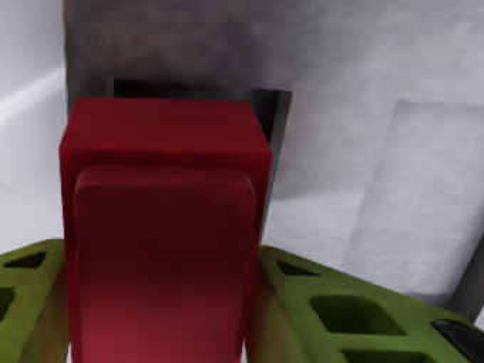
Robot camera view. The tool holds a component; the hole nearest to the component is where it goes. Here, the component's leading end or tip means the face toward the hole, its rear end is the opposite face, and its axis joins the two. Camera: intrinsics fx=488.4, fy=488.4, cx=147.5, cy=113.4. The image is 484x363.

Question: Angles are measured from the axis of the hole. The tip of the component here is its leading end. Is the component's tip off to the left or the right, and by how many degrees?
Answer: The left, 4°
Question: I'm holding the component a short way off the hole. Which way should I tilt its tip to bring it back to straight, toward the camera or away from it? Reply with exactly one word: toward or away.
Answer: toward
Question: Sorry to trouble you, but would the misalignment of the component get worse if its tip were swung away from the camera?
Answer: Yes
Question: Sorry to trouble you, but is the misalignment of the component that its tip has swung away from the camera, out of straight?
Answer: Yes
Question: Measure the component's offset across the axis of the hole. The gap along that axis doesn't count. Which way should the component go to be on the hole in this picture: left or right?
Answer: right
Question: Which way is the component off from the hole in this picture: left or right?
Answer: left
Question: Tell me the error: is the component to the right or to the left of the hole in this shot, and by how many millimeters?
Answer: To the left, 5.9 millimeters
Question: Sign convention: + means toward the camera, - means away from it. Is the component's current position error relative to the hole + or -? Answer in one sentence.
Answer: The error is +.
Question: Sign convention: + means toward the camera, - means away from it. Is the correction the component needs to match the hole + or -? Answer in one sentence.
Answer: The correction is -.
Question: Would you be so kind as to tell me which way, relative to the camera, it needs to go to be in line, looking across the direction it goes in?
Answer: Away from the camera
